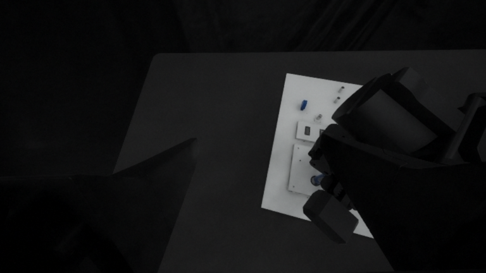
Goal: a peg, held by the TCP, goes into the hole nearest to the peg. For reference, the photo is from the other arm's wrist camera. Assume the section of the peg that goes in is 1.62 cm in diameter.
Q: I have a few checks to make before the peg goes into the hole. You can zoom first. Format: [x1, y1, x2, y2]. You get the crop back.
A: [280, 130, 380, 230]
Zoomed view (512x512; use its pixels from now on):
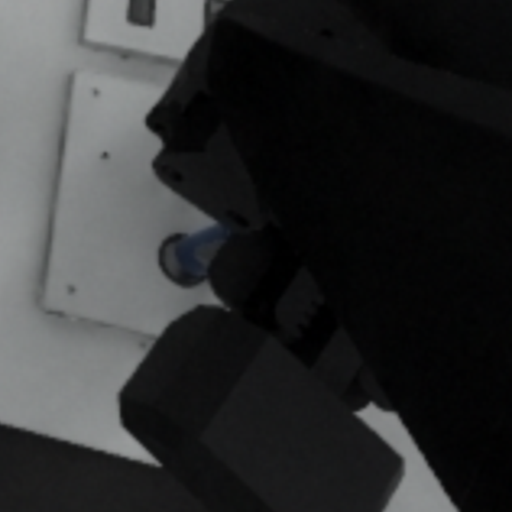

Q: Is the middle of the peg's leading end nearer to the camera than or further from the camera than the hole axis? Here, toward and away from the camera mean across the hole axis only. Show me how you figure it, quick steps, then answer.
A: Leading end at (194, 255), hole at (184, 260)
Gap along the axis ≈ 1.9 mm
Pushed straight in, it lands at (192, 256)
Its miss has a component of 9.3 px further from the camera
Scale that way ≈ 2.26 px/mm
Offset = 9.3 / 2.26 = 4.1 mm
Answer: Further

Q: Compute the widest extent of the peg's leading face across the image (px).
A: 43

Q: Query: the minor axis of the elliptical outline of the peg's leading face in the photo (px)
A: 35

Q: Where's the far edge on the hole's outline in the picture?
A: (202, 253)

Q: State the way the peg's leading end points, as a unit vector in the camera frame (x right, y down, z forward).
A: [0.04, 0.41, 0.91]

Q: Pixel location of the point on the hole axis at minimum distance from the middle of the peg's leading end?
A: (186, 259)
